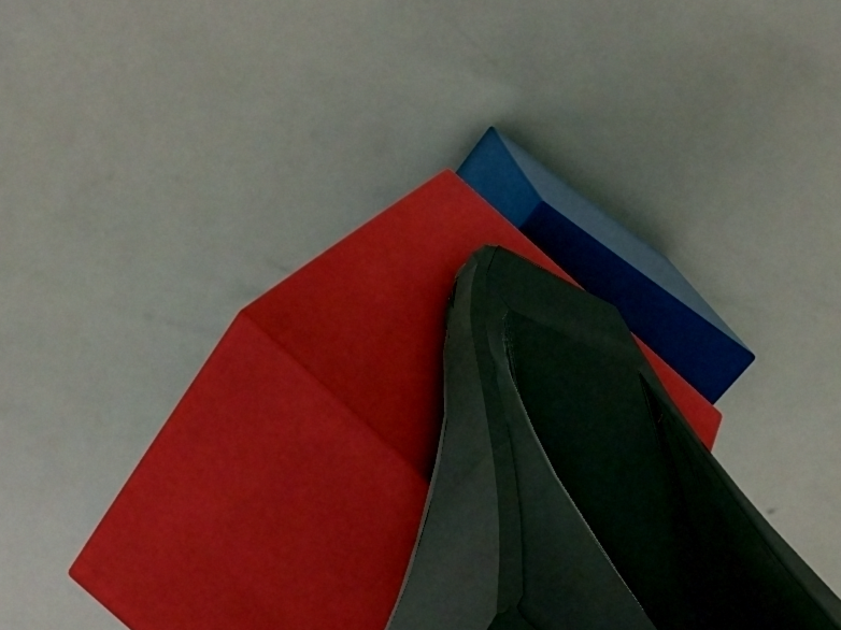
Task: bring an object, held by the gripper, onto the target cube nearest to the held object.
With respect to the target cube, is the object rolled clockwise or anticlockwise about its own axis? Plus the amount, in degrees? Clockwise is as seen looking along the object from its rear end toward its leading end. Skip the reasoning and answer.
anticlockwise, 1°

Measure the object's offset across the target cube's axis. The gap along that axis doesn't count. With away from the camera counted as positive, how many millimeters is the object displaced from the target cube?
-16.2 mm

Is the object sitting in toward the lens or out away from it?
in

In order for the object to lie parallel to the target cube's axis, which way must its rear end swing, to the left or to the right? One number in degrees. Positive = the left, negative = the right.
-28

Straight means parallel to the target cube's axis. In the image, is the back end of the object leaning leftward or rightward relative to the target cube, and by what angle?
Leftward, 28°

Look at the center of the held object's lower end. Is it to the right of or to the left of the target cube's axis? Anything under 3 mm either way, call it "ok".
left

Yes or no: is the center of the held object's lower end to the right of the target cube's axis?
no

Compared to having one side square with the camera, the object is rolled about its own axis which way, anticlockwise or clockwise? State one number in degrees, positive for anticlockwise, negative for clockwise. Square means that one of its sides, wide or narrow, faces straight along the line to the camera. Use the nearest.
-5

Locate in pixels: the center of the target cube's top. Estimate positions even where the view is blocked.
[562, 395]

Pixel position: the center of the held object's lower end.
[482, 399]

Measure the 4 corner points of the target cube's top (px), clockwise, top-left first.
[542, 199], [761, 358], [578, 556], [357, 434]

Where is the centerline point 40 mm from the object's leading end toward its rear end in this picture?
[357, 560]

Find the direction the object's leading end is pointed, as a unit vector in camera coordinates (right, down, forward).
[0.36, -0.43, 0.83]

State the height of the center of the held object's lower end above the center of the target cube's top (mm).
18.5 mm

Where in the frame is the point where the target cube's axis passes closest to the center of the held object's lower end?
[589, 453]

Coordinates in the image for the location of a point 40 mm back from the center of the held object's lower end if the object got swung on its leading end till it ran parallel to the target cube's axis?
[536, 573]

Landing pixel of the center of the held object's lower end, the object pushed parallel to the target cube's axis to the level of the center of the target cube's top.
[465, 344]

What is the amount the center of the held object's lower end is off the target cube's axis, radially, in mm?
20.2 mm
